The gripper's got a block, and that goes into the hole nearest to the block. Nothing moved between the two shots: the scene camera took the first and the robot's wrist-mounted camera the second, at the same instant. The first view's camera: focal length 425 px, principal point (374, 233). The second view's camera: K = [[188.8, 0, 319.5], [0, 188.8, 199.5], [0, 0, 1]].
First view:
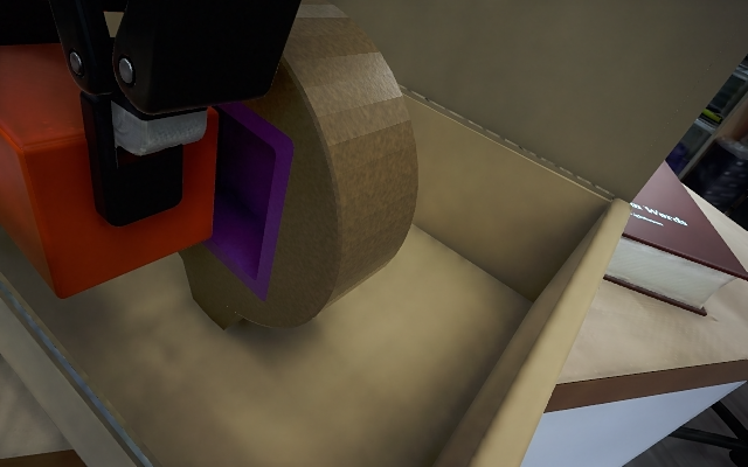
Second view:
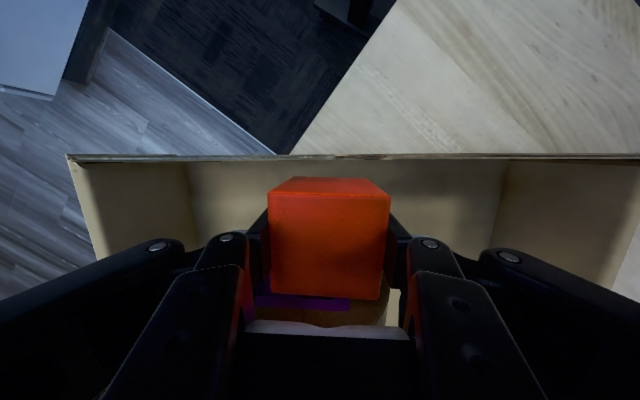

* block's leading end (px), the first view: (172, 143)
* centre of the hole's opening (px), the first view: (213, 180)
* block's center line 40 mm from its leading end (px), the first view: (42, 174)
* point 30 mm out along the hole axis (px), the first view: (124, 208)
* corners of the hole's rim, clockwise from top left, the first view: (164, 66), (276, 150), (256, 282), (169, 201)
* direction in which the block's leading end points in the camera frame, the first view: [0.61, -0.37, 0.70]
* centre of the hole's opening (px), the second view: (290, 263)
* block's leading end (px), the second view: (325, 266)
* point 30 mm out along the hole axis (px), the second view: (290, 218)
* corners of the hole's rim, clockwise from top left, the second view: (263, 241), (333, 244), (336, 300), (223, 293)
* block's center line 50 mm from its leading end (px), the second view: (329, 184)
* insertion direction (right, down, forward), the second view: [-0.03, 0.97, 0.25]
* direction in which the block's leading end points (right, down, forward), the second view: [-0.03, 0.97, 0.24]
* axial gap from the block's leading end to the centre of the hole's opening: 0.13 cm
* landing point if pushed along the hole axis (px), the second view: (325, 268)
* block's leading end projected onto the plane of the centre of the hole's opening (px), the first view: (175, 142)

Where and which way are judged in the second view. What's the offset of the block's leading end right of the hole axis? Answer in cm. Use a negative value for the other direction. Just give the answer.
2.14

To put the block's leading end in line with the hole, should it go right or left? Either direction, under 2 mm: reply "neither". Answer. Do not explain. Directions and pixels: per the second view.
left

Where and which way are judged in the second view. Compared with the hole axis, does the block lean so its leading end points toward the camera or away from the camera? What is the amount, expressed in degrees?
toward, 1°

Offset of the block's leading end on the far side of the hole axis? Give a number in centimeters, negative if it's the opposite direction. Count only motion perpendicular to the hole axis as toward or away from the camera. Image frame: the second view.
-0.49

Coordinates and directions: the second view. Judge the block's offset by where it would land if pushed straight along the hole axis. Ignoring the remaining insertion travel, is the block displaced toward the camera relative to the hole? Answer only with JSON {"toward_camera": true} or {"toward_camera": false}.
{"toward_camera": true}

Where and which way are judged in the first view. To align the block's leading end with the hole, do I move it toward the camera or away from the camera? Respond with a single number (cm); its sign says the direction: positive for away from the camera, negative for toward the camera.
-1.54

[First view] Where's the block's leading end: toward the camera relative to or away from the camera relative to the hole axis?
away
